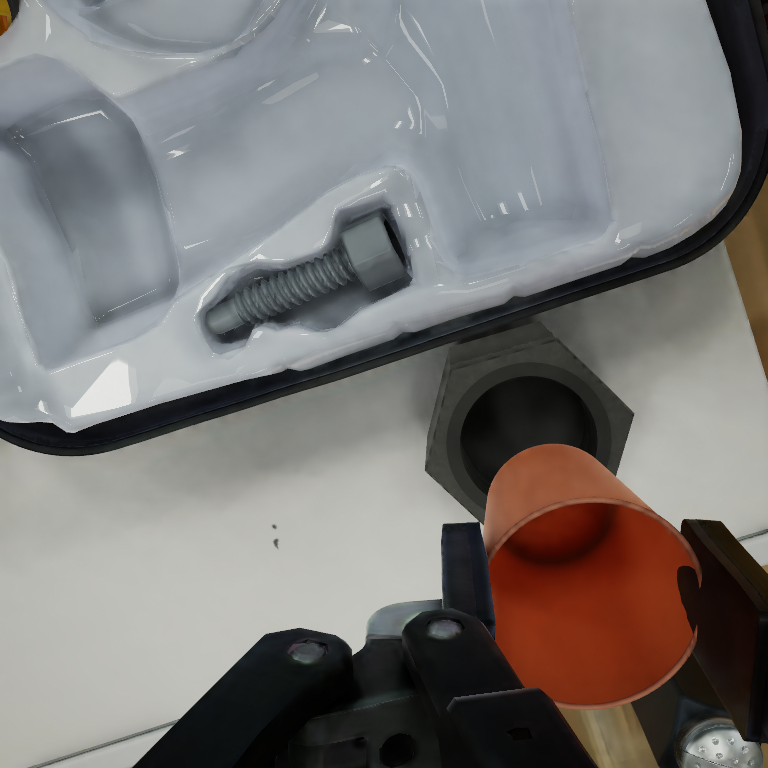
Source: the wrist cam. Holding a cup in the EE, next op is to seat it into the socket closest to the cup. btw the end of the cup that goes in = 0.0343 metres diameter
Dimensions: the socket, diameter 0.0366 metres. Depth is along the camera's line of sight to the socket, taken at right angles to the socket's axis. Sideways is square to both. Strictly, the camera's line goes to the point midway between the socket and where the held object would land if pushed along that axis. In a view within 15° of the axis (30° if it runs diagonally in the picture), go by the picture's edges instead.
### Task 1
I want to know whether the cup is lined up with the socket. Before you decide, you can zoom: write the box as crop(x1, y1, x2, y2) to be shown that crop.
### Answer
crop(340, 260, 710, 630)
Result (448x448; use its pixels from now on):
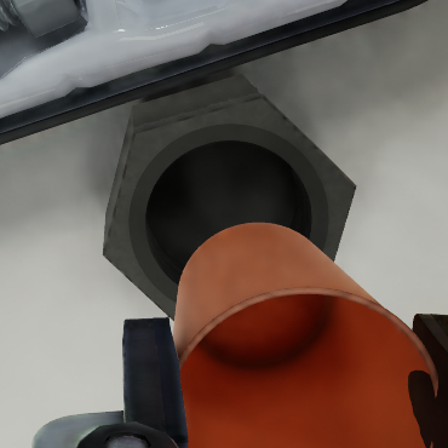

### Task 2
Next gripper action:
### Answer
Tilt the cup's back end 2 degrees towards the camera, pivoting on its leading end. Move the cup 6.9 mm towards the camera. Then slide it straight in.
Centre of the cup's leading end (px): (254, 294)
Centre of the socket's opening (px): (228, 221)
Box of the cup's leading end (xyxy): [176, 220, 333, 367]
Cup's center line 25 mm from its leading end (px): (275, 346)
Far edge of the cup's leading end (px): (280, 362)
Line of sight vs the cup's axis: 22 degrees
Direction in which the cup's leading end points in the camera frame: [0.04, -0.22, 0.97]
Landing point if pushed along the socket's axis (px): (237, 250)
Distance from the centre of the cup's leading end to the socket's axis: 6.9 mm
